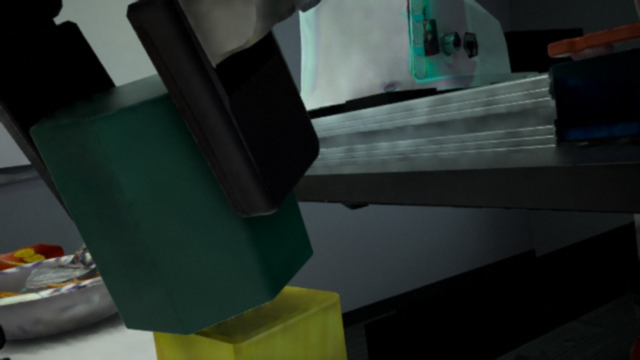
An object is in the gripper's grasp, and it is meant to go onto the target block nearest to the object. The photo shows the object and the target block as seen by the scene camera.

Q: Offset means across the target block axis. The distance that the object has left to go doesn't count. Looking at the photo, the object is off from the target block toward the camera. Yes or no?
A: Yes
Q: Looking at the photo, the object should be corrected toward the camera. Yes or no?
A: No
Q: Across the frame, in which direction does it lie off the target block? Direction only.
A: left
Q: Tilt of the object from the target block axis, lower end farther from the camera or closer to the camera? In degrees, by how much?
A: Farther, 13 degrees
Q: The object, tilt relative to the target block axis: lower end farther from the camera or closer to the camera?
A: Farther
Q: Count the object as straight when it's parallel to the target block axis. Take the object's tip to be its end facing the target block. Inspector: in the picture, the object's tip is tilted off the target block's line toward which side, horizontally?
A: Right
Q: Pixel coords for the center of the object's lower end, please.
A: (219, 274)
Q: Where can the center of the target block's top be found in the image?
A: (245, 305)
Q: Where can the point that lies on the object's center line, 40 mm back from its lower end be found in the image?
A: (144, 87)
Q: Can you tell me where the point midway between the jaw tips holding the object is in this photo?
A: (201, 197)
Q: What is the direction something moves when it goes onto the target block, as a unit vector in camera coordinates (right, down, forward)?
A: [0.13, 0.99, 0.08]
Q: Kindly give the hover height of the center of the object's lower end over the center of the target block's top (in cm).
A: 0.88 cm
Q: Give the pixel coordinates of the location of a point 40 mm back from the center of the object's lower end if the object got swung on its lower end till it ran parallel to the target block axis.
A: (190, 78)
